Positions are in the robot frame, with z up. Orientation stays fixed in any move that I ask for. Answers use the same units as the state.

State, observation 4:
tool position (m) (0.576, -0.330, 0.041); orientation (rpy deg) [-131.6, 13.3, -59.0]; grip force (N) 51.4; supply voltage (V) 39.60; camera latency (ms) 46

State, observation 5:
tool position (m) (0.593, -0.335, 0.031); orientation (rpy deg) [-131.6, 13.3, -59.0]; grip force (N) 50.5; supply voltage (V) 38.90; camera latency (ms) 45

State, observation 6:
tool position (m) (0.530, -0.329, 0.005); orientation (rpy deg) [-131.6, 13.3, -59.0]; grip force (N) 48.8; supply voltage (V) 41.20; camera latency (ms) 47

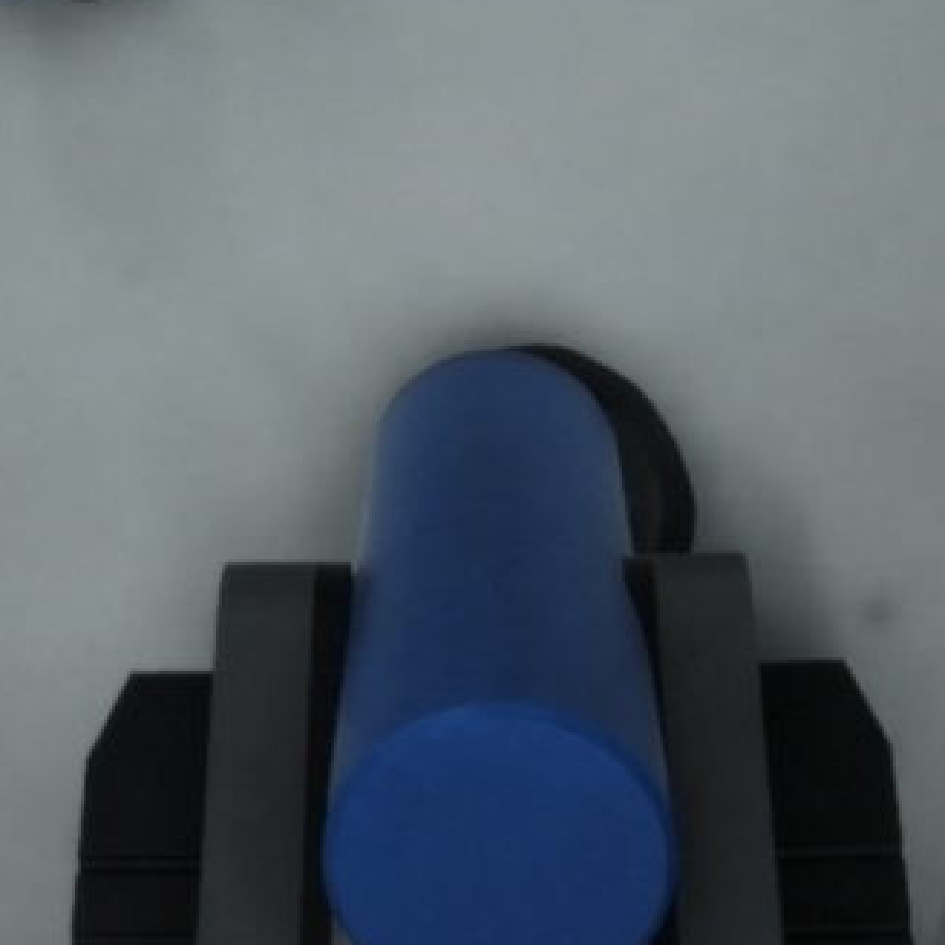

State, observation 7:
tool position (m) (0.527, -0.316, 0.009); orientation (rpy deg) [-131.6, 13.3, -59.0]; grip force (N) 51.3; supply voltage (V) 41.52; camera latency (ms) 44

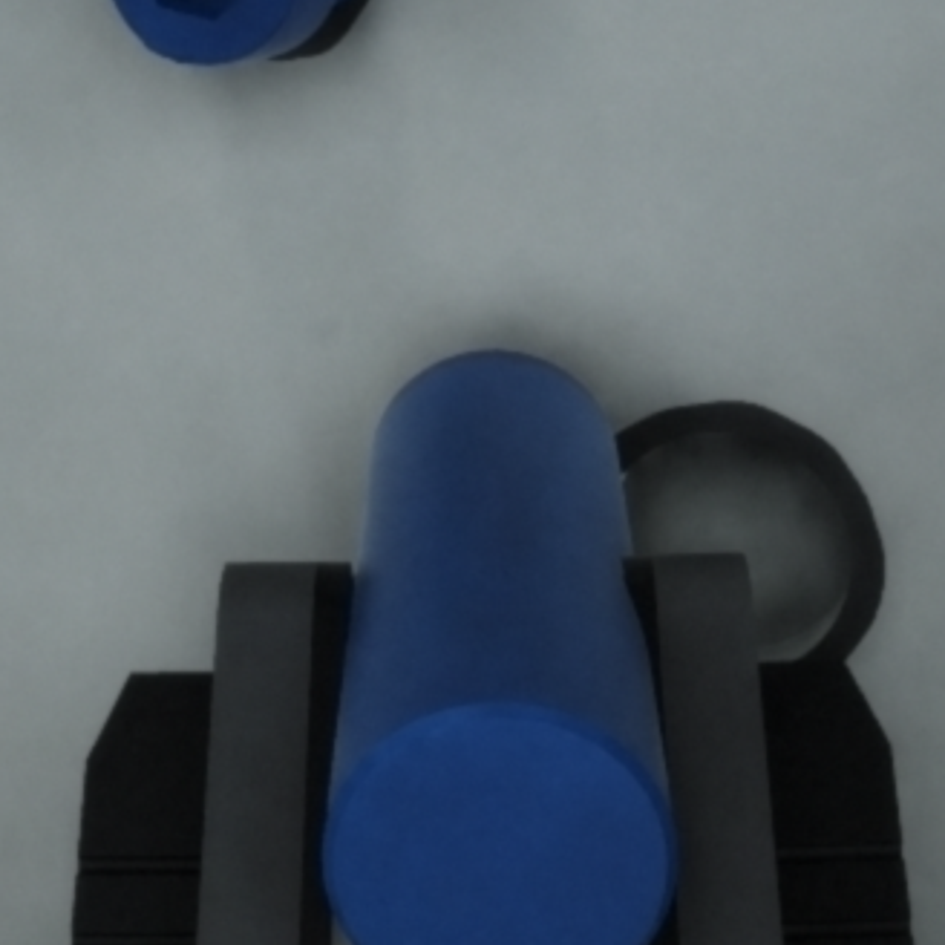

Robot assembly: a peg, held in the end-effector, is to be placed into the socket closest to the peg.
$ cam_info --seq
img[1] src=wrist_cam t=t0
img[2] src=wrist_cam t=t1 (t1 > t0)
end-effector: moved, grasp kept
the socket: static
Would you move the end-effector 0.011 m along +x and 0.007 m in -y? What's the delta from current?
(0.011, -0.007, 0.000)

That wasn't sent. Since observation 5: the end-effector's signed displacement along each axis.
(-0.066, 0.019, -0.022)
